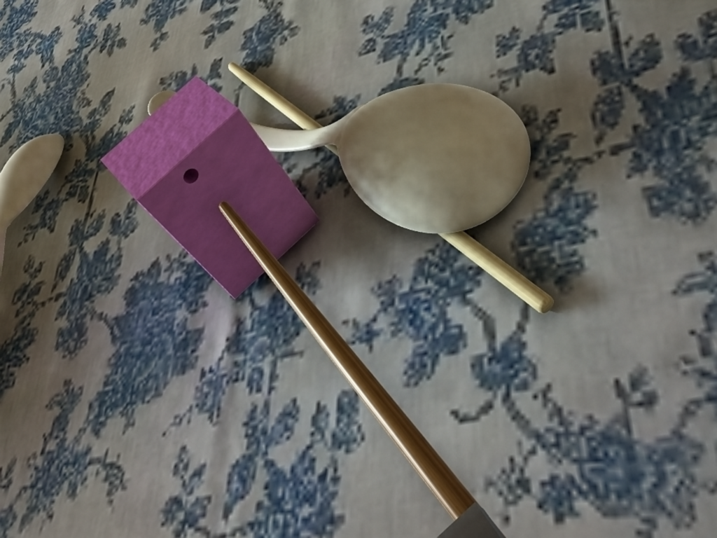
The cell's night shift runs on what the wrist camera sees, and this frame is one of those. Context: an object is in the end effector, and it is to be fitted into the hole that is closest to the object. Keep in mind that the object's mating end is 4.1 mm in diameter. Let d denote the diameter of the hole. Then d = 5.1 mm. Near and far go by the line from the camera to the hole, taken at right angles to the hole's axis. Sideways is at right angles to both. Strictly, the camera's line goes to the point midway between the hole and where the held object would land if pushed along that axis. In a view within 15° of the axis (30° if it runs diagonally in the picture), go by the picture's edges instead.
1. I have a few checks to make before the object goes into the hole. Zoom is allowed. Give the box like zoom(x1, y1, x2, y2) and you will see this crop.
zoom(120, 130, 270, 280)
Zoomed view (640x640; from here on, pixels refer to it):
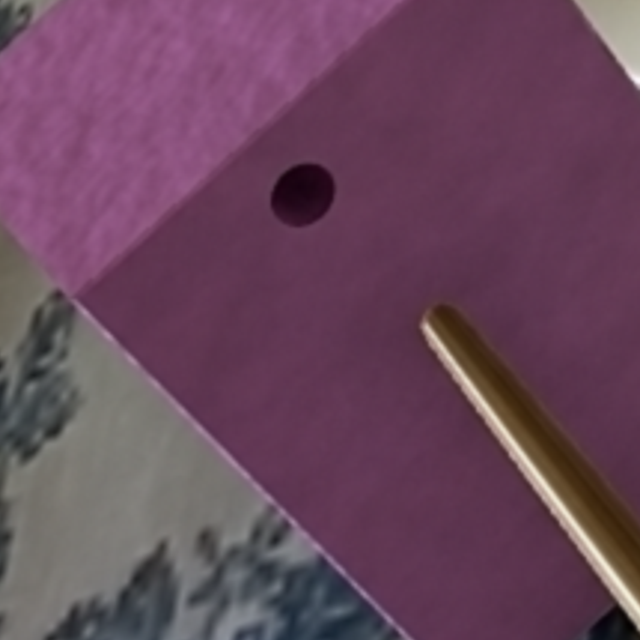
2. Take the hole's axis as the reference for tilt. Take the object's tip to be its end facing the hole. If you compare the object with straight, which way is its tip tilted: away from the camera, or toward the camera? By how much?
Toward the camera, 6 degrees
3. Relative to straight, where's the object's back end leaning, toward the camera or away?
It's leaning away from the camera.
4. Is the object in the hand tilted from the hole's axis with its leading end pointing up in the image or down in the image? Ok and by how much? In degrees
5 deg up
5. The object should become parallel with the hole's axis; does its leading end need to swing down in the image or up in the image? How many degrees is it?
5 deg down
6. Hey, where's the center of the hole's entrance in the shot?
(303, 195)
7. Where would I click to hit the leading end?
(437, 316)
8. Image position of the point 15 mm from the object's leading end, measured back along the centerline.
(538, 444)
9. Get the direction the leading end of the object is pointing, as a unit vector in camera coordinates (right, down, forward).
[-0.54, -0.61, 0.58]
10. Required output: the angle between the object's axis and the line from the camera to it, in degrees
45
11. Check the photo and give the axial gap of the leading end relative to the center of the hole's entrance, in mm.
24.8
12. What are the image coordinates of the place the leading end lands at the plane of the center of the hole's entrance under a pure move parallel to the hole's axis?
(283, 167)
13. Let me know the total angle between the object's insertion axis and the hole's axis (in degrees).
8
